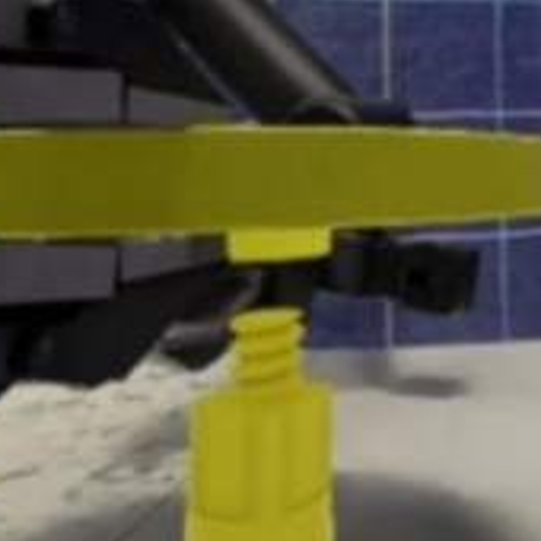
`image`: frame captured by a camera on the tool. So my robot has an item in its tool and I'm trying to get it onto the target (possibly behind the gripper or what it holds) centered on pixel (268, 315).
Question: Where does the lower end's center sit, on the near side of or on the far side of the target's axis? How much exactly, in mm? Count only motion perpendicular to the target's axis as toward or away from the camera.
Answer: Hard to tell from this view: probably between 7.0 mm to the near side and 18.0 mm to the far side. I'd look again from closer, or from another side.
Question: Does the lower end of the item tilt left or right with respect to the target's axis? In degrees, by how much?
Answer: 1° right
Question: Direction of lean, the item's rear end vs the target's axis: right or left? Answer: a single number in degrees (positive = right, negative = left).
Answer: -1
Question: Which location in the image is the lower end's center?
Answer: (264, 255)
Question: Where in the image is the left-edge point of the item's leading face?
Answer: (195, 258)
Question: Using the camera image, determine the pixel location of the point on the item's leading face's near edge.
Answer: (263, 261)
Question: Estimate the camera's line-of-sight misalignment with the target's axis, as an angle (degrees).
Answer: 81
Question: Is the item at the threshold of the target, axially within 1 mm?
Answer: no
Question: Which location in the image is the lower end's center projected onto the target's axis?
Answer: (270, 257)
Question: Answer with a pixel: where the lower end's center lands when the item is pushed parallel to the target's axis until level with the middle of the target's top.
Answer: (262, 311)
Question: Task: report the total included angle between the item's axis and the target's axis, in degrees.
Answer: 1
